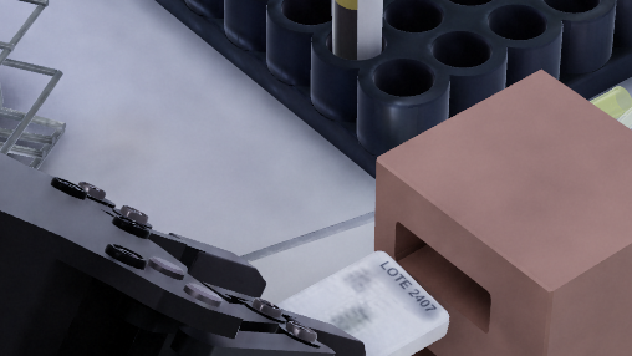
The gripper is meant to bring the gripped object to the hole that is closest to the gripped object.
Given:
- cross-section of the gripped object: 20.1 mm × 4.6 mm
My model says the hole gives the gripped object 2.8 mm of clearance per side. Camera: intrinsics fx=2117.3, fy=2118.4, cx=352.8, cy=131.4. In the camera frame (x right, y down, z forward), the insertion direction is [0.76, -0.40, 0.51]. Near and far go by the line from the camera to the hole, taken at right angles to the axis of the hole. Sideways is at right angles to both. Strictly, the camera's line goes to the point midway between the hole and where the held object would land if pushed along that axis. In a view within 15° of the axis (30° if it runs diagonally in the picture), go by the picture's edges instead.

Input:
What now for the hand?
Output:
Twist the gripped object 8° anticlockwise, as seen from its back end. Then guide it straight in.

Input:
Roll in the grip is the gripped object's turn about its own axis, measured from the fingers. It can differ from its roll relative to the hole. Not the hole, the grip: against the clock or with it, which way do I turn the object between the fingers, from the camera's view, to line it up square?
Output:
against
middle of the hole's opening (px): x=441, y=276
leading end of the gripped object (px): x=415, y=289
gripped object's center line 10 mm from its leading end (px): x=373, y=313
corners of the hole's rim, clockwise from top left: x=395, y=219, x=491, y=294, x=488, y=335, x=394, y=260
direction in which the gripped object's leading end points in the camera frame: [0.76, -0.37, 0.53]
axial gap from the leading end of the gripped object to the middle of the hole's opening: 6 mm
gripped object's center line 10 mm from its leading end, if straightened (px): x=373, y=314
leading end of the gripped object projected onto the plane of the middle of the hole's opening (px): x=440, y=275
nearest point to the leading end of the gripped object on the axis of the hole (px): x=417, y=291
